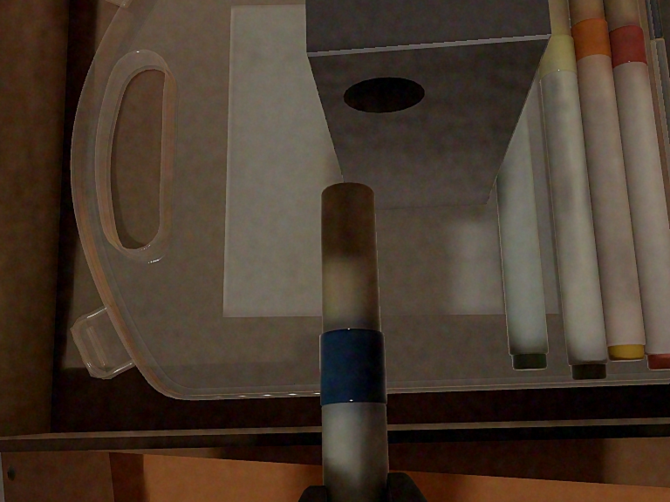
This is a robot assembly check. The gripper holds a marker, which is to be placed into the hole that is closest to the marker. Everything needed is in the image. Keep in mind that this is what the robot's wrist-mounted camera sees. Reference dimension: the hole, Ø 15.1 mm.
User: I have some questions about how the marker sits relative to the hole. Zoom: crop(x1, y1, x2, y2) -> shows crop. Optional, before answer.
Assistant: crop(180, 70, 530, 420)
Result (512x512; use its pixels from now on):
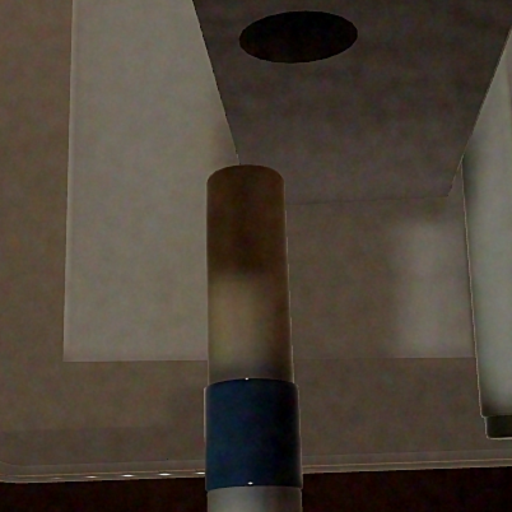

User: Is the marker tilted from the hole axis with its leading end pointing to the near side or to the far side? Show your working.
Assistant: Leading end at x=244, y=177
30 mm back along its center line: x=252, y=419
If it were straight, that would be at x=252, y=422
The difference has a component of 1.8 px to the near side
At about 0.68 px/mm, that's 1.8 / 0.68 = 2.6 mm
Its rear end leans asin(2.6 / 30) = 5° that way, so its leading end points to the far side
=> Far side
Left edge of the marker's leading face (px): x=205, y=179
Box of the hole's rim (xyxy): [238, 10, 357, 63]
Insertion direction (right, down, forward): [-0.03, -0.97, 0.22]
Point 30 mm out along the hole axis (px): x=308, y=267
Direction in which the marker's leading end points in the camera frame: [-0.02, -0.95, 0.31]
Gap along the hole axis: 18.3 mm
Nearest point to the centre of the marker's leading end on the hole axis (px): x=304, y=175
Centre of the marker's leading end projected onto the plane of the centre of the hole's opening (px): x=240, y=40
